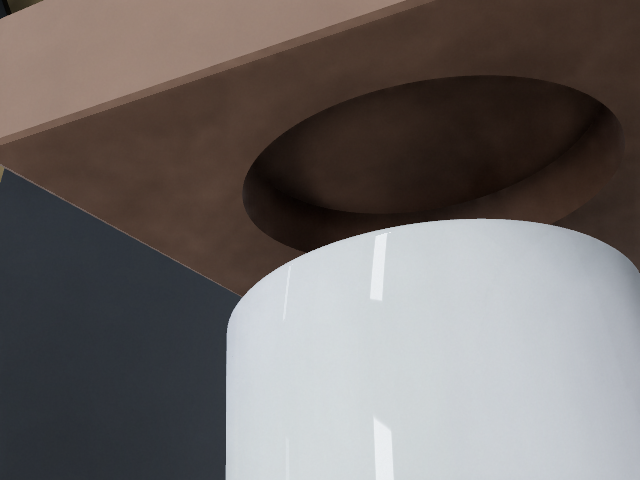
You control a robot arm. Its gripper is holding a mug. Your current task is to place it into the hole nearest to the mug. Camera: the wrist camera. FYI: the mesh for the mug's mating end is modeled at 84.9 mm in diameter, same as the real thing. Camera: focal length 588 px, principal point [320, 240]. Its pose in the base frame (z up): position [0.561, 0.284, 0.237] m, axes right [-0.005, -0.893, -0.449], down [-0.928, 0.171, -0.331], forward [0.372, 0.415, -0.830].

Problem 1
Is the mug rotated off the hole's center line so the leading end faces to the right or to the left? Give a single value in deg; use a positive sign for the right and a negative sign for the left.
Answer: -1
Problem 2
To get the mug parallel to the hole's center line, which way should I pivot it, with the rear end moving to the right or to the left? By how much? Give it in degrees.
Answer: left, 1 deg
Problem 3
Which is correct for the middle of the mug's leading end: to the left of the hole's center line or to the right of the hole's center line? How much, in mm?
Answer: left, 4 mm
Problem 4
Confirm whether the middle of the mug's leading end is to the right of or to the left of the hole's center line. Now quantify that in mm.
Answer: left, 4 mm
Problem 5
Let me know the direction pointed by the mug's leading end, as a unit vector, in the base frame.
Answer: [0.98, 0.12, -0.17]
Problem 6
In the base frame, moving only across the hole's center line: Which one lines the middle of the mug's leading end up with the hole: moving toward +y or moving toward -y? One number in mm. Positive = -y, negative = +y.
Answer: 4
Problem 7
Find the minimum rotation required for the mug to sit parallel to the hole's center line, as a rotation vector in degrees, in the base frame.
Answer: [1, -10, -4]
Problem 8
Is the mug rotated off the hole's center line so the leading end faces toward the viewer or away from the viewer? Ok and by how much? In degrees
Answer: away, 11 deg
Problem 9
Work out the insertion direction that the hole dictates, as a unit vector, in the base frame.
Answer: [1.00, 0.06, 0.00]
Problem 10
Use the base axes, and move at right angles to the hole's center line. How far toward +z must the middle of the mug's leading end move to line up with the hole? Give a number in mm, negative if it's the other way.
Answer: -1
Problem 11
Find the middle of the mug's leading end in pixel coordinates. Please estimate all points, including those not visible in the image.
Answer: [427, 332]
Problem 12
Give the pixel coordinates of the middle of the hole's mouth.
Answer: [426, 195]
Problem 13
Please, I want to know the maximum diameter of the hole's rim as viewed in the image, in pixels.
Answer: 385 px
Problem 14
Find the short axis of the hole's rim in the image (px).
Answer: 177 px
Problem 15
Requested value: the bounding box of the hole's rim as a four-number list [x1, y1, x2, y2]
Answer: [242, 75, 624, 262]
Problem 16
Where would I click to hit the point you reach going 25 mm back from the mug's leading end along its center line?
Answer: [445, 452]
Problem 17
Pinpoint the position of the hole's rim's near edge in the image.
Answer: [413, 82]
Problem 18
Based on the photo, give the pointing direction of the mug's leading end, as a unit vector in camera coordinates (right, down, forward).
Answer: [-0.04, -0.83, 0.56]
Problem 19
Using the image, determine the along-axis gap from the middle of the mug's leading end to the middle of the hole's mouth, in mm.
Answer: 33 mm
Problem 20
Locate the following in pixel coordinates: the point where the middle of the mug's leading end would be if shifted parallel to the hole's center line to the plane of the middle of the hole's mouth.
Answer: [408, 196]
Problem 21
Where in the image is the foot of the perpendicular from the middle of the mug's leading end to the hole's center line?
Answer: [446, 330]
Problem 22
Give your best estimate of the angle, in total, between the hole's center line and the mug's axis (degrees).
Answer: 11 deg
